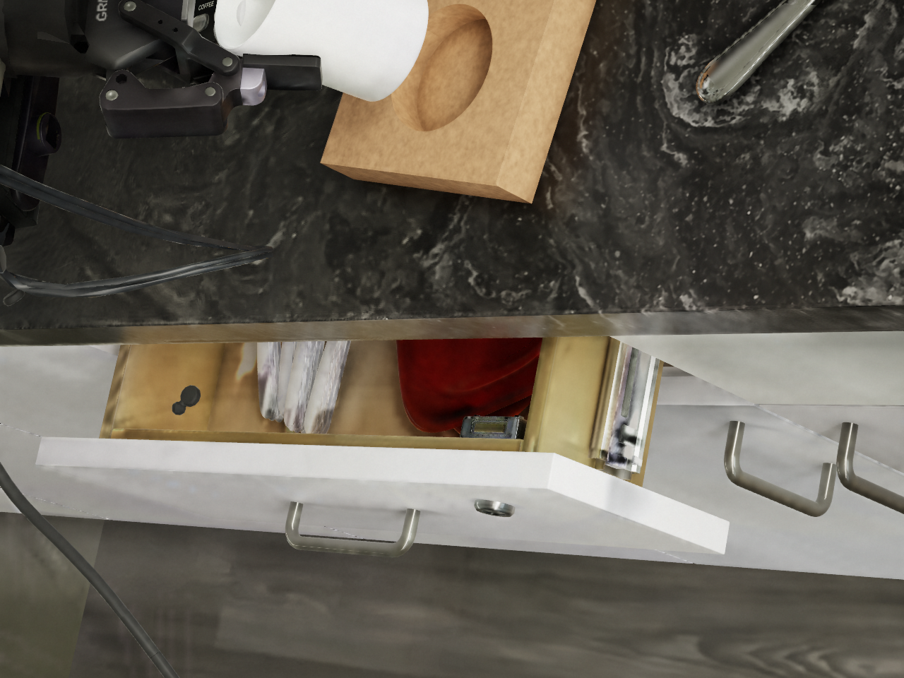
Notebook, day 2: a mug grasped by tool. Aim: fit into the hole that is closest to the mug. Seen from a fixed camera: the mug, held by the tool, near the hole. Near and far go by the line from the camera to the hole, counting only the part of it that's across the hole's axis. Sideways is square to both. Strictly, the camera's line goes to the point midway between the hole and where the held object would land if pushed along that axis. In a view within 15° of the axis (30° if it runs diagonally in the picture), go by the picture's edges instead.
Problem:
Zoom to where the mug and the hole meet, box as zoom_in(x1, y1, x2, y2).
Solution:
zoom_in(250, 0, 550, 300)
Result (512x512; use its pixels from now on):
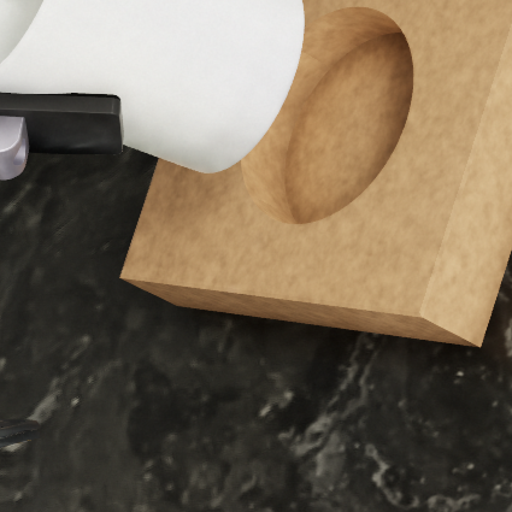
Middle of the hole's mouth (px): (325, 114)
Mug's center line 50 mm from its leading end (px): (104, 12)
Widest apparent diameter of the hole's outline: 234 px
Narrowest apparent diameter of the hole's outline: 150 px
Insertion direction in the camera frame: [0.66, 0.28, 0.69]
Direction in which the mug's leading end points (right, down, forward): [0.80, 0.28, 0.52]
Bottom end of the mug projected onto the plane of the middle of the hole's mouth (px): (324, 118)
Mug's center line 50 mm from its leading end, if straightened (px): (126, 8)

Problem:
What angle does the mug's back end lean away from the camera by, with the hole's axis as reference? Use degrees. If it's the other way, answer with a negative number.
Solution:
11.7

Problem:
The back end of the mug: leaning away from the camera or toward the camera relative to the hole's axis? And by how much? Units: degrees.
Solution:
Away, 11.7°

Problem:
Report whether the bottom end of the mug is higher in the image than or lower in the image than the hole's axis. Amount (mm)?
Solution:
Lower, 1.1 mm

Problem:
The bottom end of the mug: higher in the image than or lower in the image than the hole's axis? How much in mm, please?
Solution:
Lower, 1.1 mm

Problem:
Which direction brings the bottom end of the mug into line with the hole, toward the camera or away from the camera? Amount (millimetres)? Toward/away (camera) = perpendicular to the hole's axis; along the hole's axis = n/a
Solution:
Away, 0.5 mm
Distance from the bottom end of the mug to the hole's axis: 1.2 mm
